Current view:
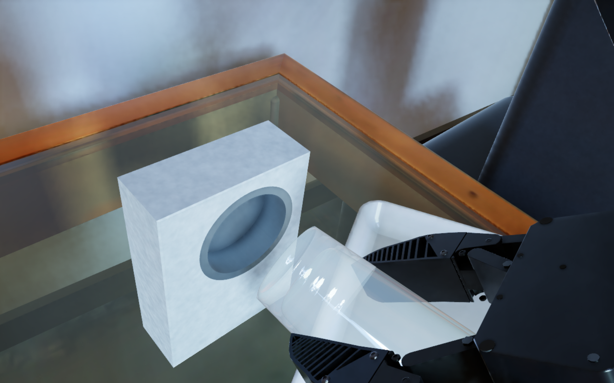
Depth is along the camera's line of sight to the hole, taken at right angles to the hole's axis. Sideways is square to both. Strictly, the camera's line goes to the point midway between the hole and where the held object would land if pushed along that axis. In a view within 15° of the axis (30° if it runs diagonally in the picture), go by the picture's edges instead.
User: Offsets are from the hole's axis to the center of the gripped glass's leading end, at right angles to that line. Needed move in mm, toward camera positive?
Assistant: 2.4 mm
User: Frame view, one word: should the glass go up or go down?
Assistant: down
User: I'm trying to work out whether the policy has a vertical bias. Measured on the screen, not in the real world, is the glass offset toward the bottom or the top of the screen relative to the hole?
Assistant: Top
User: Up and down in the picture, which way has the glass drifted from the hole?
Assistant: Up
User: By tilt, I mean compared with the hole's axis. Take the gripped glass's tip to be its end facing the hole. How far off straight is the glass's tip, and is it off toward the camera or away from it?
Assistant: 17°, toward the camera
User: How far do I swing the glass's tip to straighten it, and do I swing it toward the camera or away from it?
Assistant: 17°, away from the camera
